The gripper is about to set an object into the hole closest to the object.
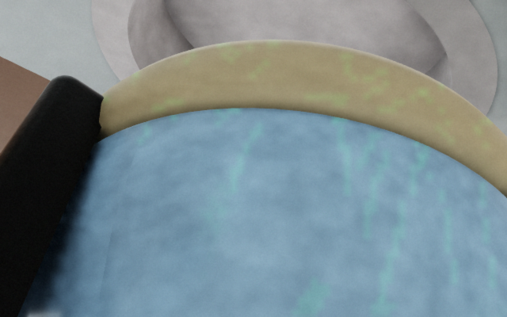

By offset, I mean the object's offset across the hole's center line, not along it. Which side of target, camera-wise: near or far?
Near.
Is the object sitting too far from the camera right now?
No
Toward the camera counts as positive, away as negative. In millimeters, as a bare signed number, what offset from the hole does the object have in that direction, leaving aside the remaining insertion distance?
17.9
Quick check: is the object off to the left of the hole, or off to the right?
It's off to the right.
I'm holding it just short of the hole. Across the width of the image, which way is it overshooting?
To the right.
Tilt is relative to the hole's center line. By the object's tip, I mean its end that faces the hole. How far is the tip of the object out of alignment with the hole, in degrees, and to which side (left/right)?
4 degrees, left
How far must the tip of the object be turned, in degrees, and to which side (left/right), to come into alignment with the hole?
4 degrees, right
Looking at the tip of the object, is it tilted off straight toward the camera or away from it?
Away
